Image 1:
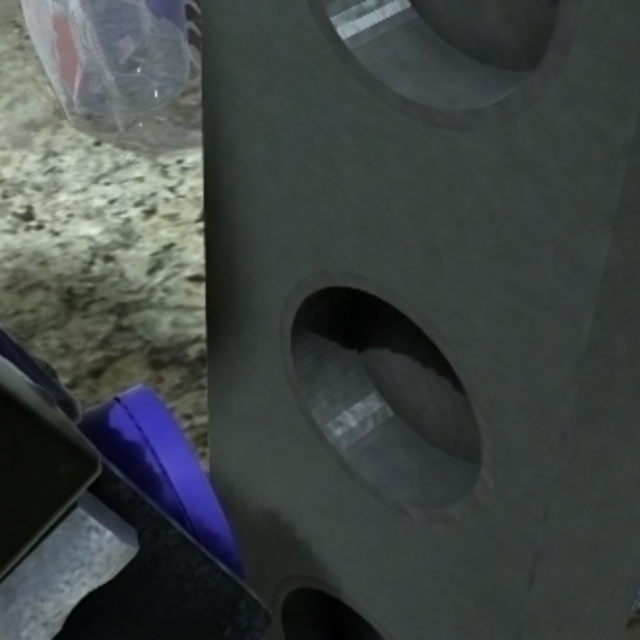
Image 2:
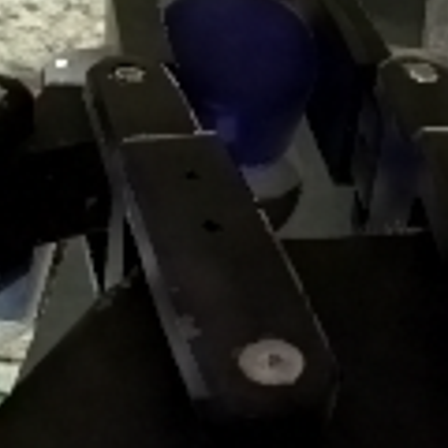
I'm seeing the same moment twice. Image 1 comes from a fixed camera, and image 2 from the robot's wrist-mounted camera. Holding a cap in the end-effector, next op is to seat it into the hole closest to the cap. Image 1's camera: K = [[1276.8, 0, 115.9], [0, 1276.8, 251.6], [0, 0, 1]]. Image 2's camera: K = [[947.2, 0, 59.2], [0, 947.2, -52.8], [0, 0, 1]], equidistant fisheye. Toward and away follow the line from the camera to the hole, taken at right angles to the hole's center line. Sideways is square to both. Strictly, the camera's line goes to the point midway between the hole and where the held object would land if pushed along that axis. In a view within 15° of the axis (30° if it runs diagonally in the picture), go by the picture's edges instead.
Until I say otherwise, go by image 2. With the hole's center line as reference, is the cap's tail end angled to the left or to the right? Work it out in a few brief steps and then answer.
Leading end at (217, 113)
20 mm back along its center line: (237, 39)
If it were straight, that would be at (200, 49)
The difference has a component of 38.1 px to the right
At about 6.08 px/mm, that's 38.1 / 6.08 = 6.3 mm
Its tail end leans asin(6.3 / 20) = 18° that way, so its leading end points to the left
=> Right
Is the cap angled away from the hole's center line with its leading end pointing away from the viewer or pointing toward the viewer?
Toward
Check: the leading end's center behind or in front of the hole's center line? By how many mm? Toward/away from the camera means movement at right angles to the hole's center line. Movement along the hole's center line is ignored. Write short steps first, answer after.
Image 2: leading end at (217, 113), hole at (219, 180)
Image 1: leading end at (191, 485), hole at (379, 399)
Let g be the gap along the axis, d the offset away from image 2's camera, and s the offset to the right in image 2
s ≈ 3.0 mm
In image 2 it looks 11.9 mm out along the axis: 0.48 g + 0.88 d - 0.01 s = 11.9
In image 1 it looks 26.1 mm out along the axis: 0.82 g + 0.28 d + 0.49 s = 26.1
Solving: g = 31.2 mm, d = -3.5 mm
=> In front, 3.5 mm
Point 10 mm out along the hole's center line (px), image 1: (329, 433)
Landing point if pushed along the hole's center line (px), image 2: (237, 190)
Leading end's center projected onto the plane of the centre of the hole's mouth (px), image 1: (357, 374)
